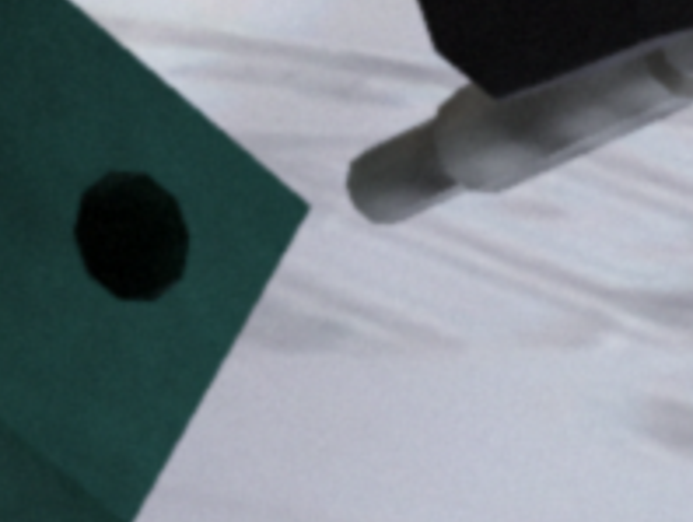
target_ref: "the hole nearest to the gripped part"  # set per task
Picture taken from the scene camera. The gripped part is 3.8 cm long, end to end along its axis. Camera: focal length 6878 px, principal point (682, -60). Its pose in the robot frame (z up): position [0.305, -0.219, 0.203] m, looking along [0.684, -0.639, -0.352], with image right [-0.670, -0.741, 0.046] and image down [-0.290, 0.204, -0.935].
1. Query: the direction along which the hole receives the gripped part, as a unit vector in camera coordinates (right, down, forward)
[-0.59, 0.25, 0.77]
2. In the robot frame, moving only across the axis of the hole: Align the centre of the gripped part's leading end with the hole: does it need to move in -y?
No
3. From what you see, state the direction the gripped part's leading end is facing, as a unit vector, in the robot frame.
[0.83, -0.02, -0.56]
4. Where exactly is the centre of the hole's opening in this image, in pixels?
(132, 236)
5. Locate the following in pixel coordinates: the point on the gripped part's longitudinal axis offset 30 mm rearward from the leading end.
(691, 41)
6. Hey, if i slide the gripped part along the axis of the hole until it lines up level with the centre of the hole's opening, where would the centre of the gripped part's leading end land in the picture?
(208, 256)
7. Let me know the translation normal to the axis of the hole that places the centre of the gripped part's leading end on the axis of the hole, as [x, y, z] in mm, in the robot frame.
[1.2, 4.5, 2.0]
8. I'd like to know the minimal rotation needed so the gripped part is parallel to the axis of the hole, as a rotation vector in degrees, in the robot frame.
[1, -2, 1]
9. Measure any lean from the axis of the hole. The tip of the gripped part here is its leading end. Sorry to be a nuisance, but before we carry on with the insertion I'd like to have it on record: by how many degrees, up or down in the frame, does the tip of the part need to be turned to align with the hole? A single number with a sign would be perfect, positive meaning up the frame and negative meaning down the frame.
+2°
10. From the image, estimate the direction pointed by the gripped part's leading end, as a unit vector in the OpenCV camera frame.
[-0.57, 0.28, 0.78]
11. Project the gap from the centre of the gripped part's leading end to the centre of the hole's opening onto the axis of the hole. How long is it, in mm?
17.4 mm
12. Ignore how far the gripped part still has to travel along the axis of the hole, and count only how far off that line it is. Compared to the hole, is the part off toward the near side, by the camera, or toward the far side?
Toward the far side, 4.3 mm.
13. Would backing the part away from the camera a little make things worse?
Yes
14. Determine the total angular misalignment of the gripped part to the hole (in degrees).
2°
